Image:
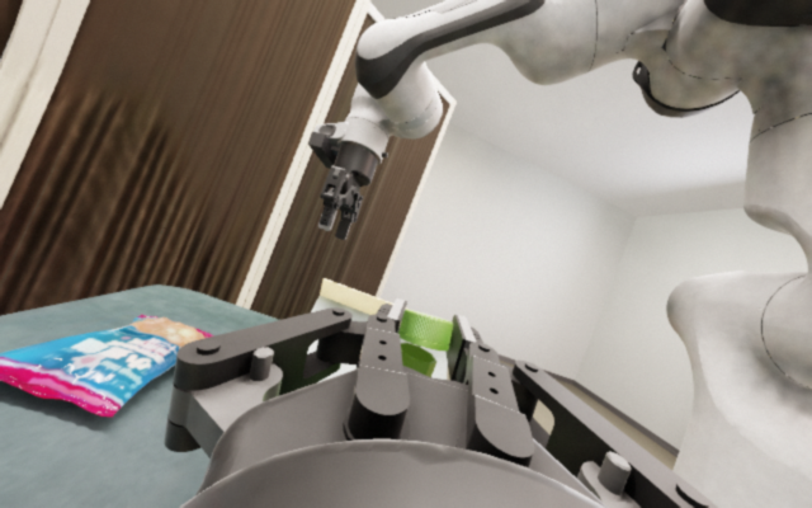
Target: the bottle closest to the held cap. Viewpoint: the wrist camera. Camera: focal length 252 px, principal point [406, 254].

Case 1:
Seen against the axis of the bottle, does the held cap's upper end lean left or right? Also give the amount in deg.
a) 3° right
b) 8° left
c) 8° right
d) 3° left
b
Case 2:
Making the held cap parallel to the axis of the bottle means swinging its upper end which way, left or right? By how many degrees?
right, 8°
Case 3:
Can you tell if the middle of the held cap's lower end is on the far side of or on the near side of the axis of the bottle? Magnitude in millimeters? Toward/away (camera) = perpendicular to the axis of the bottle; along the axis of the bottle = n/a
Hard to tell from this view: somewhere between 8.0 mm to the near side and 2.0 mm to the far side. I'd look again from closer, or from another side.
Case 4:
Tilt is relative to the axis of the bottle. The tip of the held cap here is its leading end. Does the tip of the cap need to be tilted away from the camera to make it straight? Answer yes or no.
yes
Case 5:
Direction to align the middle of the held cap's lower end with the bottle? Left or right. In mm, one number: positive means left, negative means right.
0.8
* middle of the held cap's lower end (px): [422, 342]
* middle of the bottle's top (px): [417, 352]
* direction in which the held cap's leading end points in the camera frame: [-0.26, 0.95, -0.17]
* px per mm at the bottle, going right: 1.7
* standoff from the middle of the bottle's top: 7.1 mm
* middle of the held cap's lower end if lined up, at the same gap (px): [421, 341]
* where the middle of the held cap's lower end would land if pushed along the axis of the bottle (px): [418, 354]
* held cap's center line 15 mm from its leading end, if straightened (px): [432, 318]
